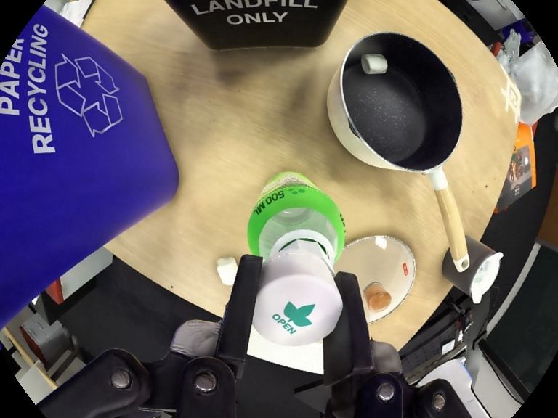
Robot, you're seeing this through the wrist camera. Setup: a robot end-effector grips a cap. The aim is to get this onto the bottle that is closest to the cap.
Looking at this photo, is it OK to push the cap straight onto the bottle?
Not yet. Tilt the cap's tail end 3.2° to the far side, pivoting on its leading end. Move the cap 5.3 mm right and 1.8 mm to the far side. Then slide it straight on.
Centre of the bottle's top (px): (306, 281)
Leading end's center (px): (293, 283)
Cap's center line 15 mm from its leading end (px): (295, 305)
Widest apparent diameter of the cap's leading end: 75 px
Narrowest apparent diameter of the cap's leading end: 64 px
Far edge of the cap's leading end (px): (297, 313)
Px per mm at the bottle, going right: 2.4
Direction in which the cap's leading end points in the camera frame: [0.00, -0.17, 0.99]
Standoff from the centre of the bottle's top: 2.9 mm
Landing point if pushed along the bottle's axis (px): (292, 280)
